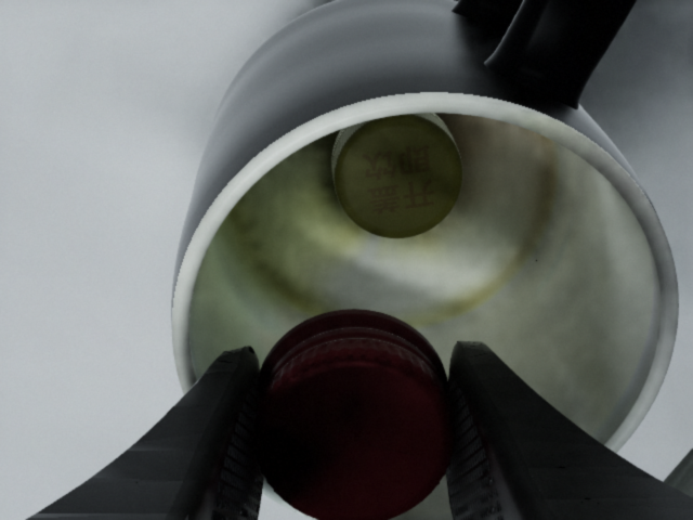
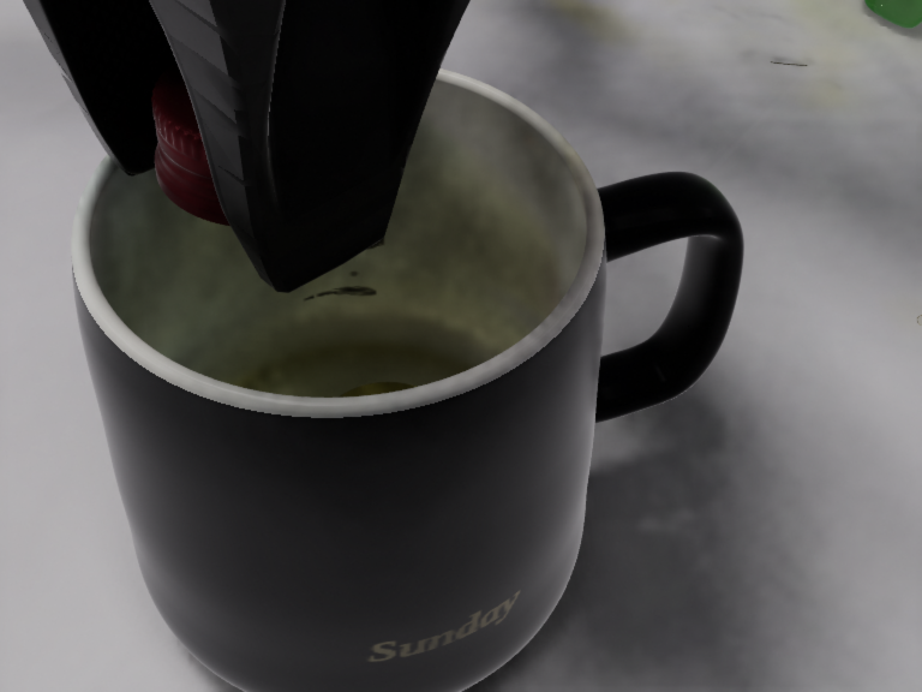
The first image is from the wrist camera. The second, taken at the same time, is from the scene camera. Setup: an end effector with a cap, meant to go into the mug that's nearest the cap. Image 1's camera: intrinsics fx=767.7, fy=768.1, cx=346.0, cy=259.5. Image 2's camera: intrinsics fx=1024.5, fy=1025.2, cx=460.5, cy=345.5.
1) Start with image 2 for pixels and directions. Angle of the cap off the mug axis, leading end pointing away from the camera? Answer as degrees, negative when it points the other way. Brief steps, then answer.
If it were straight, the cap would be seen about 52° from end-on
It's seen about 55° from end-on
Its tail end leans 55 - 52 = 3° away from the camera, so its leading end points toward the camera
So: -3

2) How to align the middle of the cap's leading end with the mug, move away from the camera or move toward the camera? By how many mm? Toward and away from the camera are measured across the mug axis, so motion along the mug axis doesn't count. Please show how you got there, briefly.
Image 2: leading end at [258, 165], mug at [343, 203]
Image 1: leading end at [352, 397], mug at [425, 347]
Let g be the gap along the axis, d the offset away from image 2's camera, and s the offset to the right in image 2
s ≈ -12.1 mm
In image 2 it looks 6.5 mm out along the axis: 0.76 g + 0.64 d + 0.03 s = 6.5
In image 1 it looks 5.5 mm out along the axis: 0.53 g - 0.6 d - 0.6 s = 5.5
Solving: g = 3.8 mm, d = 6.3 mm
So: toward, 6.3 mm
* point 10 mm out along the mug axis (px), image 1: [433, 383]
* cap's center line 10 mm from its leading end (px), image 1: [354, 432]
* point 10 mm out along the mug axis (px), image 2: [339, 151]
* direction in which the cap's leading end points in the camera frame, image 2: [-0.10, 0.70, 0.70]
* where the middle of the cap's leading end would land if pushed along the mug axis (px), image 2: [261, 185]
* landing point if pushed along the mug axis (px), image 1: [351, 384]

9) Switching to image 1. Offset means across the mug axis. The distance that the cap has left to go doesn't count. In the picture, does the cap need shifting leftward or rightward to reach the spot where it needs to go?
It needs shifting rightward.
